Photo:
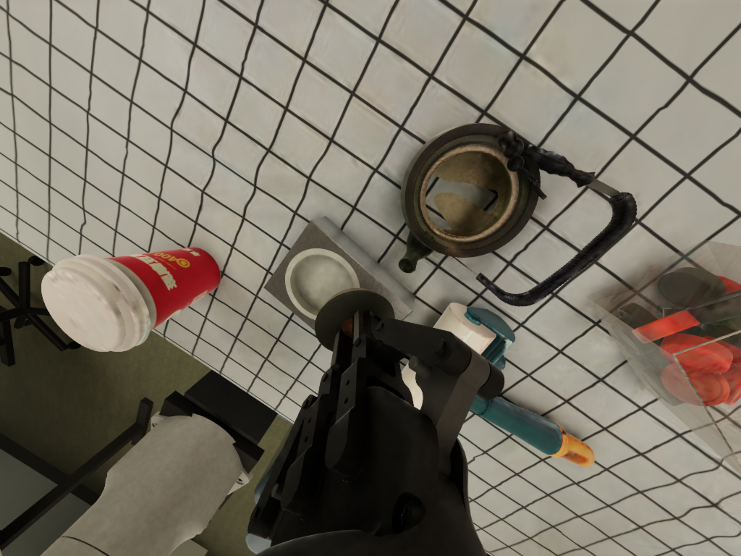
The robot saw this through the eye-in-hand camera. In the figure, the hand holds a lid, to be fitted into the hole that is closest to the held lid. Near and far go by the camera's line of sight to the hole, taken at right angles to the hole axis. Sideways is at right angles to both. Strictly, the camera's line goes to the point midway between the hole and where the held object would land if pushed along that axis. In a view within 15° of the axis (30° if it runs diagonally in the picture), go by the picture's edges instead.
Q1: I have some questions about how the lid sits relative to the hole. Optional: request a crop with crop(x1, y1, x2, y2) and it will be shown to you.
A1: crop(230, 140, 520, 430)
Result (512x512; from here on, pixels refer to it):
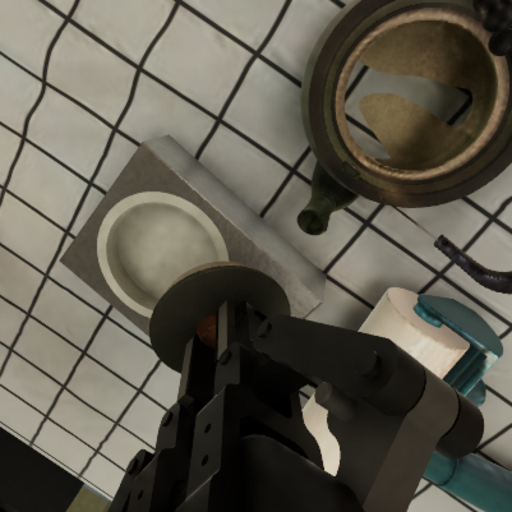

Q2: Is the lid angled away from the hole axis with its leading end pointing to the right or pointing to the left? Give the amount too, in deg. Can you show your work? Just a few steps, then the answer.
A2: Leading end at [217, 309]
10 mm back along its center line: [221, 323]
If it were straight, that would be at [211, 320]
The difference has a component of 10.2 px to the right
At about 2.33 px/mm, that's 10.2 / 2.33 = 4.4 mm
Its rear end leans asin(4.4 / 10) = 26° that way, so its leading end points to the left
Answer: 26° left
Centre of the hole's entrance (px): [161, 260]
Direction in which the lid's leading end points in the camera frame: [-0.22, -0.50, 0.84]
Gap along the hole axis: 27.7 mm
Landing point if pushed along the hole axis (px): [232, 283]
